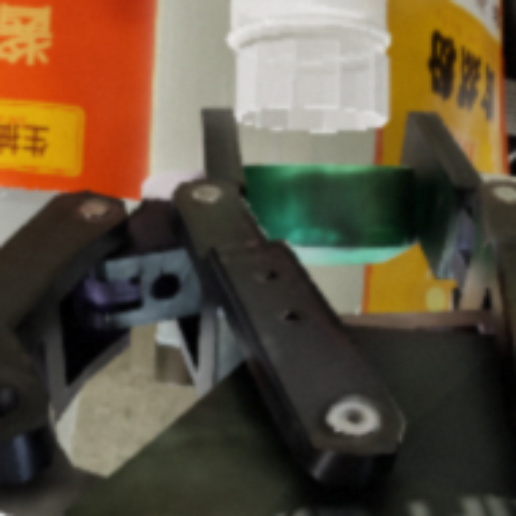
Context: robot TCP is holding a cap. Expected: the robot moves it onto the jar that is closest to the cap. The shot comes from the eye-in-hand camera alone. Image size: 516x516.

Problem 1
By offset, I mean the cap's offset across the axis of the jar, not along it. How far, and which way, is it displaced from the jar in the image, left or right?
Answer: 2.8 mm right

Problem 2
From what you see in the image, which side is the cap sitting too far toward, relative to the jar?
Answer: The right

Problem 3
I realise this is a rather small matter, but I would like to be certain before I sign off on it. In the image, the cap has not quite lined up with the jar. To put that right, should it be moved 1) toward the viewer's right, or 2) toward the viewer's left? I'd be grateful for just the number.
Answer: 2

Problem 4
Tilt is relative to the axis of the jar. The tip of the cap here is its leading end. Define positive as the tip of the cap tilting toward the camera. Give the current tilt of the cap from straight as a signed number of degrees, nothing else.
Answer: 4

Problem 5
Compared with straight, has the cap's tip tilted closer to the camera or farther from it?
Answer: Closer to the camera.

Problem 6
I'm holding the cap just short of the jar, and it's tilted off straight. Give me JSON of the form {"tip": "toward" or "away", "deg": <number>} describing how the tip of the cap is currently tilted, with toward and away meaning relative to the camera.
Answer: {"tip": "toward", "deg": 4}
